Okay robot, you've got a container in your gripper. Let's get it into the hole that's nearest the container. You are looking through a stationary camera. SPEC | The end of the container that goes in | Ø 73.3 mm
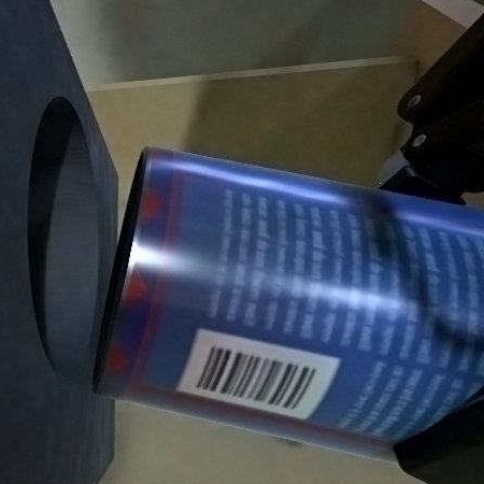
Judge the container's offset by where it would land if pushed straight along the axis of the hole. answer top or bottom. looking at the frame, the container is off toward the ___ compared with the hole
bottom
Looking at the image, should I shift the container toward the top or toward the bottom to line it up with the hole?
Shift it toward the top of the image.
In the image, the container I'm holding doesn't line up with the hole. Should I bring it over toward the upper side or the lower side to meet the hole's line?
upper
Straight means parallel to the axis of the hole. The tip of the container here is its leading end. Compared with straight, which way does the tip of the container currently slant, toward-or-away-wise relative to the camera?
Toward the camera
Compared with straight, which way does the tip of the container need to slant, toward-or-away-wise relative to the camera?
Away from the camera
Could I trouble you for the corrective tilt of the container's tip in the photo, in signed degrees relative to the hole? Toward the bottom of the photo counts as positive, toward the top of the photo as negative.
+12.6°
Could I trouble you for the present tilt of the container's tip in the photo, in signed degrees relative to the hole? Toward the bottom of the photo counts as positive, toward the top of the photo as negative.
-12.6°
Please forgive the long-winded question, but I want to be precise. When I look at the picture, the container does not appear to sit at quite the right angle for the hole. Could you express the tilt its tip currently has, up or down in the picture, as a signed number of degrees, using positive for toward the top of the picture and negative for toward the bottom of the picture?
+12.6°
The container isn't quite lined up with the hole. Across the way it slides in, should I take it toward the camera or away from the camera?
toward
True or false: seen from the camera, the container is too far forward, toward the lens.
False
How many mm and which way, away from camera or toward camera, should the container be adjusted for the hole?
10.6 mm toward the camera.
